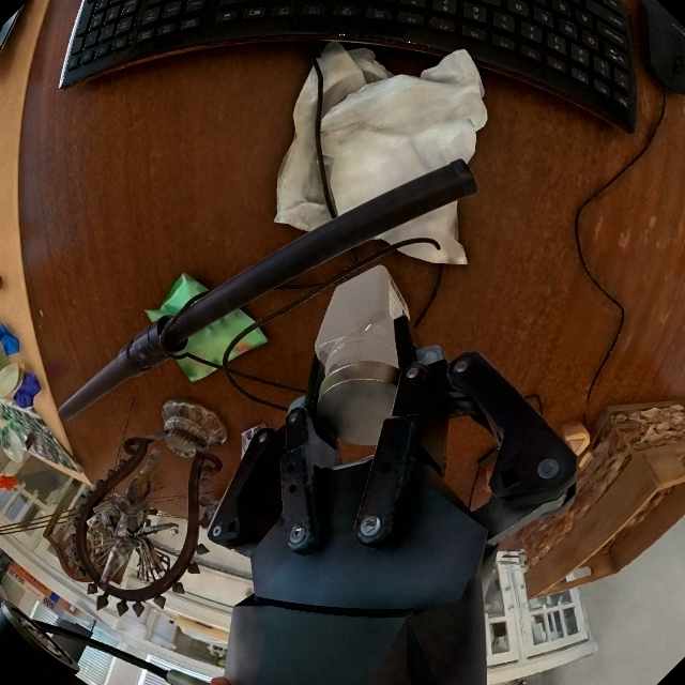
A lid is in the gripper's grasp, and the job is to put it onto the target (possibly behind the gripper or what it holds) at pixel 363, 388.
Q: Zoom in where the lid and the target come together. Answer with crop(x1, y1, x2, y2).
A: crop(280, 330, 450, 500)
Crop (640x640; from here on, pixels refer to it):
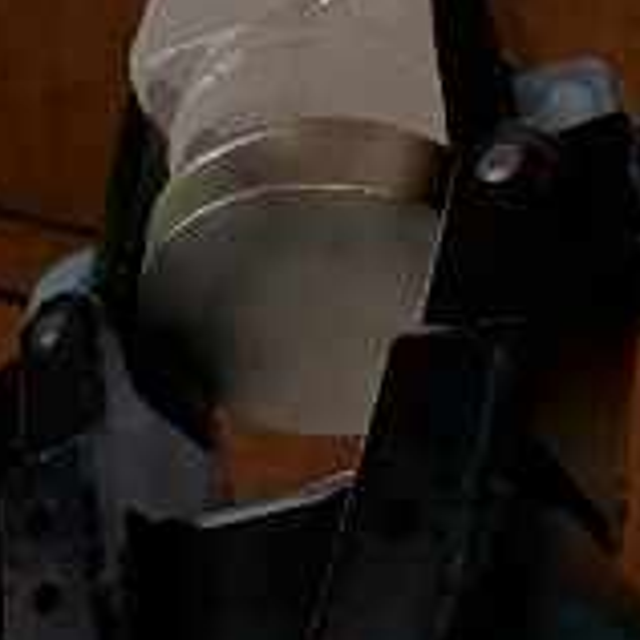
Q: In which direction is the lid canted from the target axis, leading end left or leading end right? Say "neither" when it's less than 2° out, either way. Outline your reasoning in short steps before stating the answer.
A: Leading end at (333, 259)
10 mm back along its center line: (328, 322)
If it were straight, that would be at (331, 315)
The difference has a component of 1.9 px left
At about 8.85 px/mm, that's 1.9 / 8.85 = 0.2 mm
Its rear end leans asin(0.2 / 10) = 1° that way, so its leading end points right
So: neither
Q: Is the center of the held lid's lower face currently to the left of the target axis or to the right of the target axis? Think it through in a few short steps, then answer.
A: Leading end at (333, 259), target at (314, 220)
Gap along the axis ≈ 3.9 mm
Pushed straight on, it lands at (334, 239)
Its miss has a component of 21.0 px right
Scale that way ≈ 8.26 px/mm
Offset = 21.0 / 8.26 = 2.5 mm
So: Right
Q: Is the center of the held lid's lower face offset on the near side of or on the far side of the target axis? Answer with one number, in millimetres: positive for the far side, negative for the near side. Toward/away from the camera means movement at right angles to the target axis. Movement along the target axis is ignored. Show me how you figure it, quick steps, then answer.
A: Leading end at (333, 259), target at (314, 220)
Gap along the axis ≈ 3.9 mm
Pushed straight on, it lands at (334, 239)
Its miss has a component of 17.9 px to the far side
Scale that way ≈ 6.41 px/mm
Offset = 17.9 / 6.41 = 2.8 mm
So: 2.8
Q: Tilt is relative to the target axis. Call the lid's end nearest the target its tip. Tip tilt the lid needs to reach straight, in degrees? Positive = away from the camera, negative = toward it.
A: +6°
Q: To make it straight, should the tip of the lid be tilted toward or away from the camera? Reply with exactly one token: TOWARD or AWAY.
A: AWAY
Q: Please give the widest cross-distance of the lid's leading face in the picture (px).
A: 374 px
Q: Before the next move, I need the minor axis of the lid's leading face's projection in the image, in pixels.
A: 261 px
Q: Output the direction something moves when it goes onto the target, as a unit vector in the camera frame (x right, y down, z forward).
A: [0.09, -0.50, 0.86]
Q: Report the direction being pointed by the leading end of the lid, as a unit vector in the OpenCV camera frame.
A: [0.11, -0.59, 0.80]
